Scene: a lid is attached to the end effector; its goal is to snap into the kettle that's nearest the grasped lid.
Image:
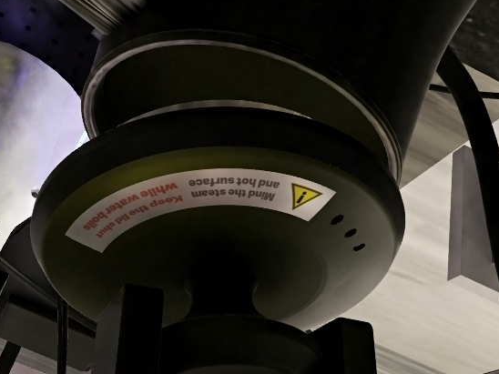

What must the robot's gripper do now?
Swing the lid's back end 15.4 degrees to the left and 8.9 degrees away from the viewer, pivoting on its leading end. Then push it straight in.
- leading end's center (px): (218, 203)
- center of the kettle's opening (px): (233, 156)
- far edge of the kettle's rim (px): (212, 225)
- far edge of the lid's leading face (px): (199, 280)
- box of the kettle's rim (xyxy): [90, 46, 387, 237]
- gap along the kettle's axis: 14.7 mm
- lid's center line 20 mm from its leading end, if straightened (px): (194, 281)
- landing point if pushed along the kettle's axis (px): (233, 154)
